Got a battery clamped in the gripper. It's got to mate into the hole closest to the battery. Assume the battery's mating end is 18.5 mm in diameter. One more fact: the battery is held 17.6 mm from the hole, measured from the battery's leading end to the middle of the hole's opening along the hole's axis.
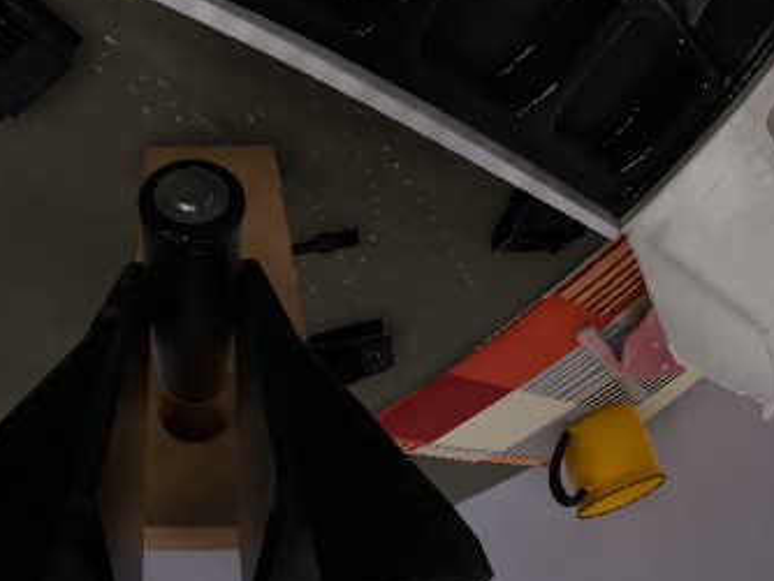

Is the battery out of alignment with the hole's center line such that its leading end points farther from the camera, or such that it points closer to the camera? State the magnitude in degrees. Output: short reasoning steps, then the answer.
If it were straight, the battery would be seen about 31° from end-on
It's seen about 26° from end-on
Its back end leans 31 - 26 = 5° closer to the camera, so its leading end points farther from the camera
Answer: 5° farther
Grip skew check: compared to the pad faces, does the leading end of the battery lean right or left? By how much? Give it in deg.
0°
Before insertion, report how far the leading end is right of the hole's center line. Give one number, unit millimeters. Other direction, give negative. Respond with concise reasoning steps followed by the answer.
Leading end at [194, 373], hole at [194, 410]
Gap along the axis ≈ 17.6 mm
Pushed straight in, it lands at [194, 404]
Its miss has a component of 0.2 px left
Scale that way ≈ 3.63 px/mm
Offset = 0.2 / 3.63 = 0.1 mm
Answer: -0.1
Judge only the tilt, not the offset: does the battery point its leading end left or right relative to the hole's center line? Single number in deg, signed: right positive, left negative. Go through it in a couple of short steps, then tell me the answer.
Leading end at [194, 373]
50 mm back along its center line: [192, 256]
If it were straight, that would be at [192, 239]
The difference has a component of 0.2 px left
At about 5.29 px/mm, that's 0.2 / 5.29 = 0.0 mm
Its back end leans asin(0.0 / 50) = 0° that way
Answer: 0
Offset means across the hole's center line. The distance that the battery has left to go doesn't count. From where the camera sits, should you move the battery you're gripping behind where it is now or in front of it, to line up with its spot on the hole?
In front
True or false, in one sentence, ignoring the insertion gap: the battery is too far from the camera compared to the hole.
True, it is too far from the camera.
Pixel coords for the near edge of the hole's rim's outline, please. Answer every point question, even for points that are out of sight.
[195, 442]
